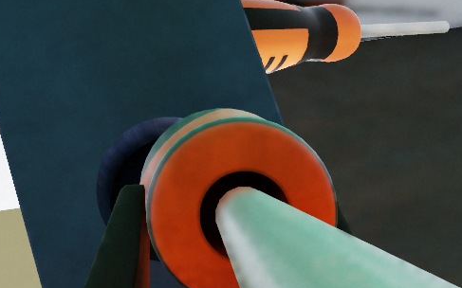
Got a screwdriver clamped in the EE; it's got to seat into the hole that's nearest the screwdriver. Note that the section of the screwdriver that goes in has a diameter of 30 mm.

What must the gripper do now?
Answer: Swing the screwdriver's tail end 9° up in the image, pivoting on its leading end. Move the screwdriver 11 mm left. Then push it straight in.
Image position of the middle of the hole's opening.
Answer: (168,188)
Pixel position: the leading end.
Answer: (215,182)
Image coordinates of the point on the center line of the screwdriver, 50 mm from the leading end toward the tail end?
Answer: (221,190)
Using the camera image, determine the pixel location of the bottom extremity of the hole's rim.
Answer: (169,262)
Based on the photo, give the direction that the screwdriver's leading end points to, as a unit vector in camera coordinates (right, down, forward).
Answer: [0.07, 0.03, 1.00]
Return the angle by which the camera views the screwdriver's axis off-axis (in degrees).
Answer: 2°
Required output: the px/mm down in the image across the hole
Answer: 4.0
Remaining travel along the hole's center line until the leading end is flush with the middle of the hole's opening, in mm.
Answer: Unclear when looking along the axis: roughly 0 to 9 mm. A side view would help.
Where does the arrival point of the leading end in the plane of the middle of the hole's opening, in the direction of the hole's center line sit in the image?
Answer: (215,184)
